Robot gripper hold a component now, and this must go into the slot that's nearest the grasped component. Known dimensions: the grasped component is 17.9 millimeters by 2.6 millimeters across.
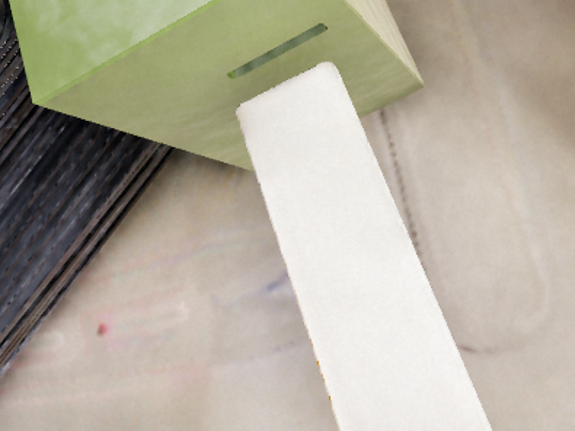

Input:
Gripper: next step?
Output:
Swing the component's tail end 8° away from the viewer, pivoting on its leading end. Turn it 5° anticlockwise, as seen from its tail end. Shift the component 0.08 cm to the right. Then push it straight in.
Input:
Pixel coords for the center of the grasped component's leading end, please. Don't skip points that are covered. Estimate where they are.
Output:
(284, 85)
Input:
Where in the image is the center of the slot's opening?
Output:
(276, 52)
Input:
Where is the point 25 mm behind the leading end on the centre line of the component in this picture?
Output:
(335, 222)
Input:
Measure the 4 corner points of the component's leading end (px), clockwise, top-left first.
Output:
(232, 106), (330, 56), (335, 63), (240, 112)
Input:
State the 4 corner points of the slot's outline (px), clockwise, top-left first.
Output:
(224, 74), (321, 22), (329, 28), (234, 79)
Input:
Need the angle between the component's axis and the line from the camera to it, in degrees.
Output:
58
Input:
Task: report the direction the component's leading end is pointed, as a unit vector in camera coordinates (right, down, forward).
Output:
[-0.33, -0.81, 0.49]
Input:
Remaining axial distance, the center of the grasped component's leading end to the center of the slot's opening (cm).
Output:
0.60 cm
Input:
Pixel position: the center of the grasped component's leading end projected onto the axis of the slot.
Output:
(288, 83)
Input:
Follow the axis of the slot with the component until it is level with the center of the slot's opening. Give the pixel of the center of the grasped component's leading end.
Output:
(272, 53)
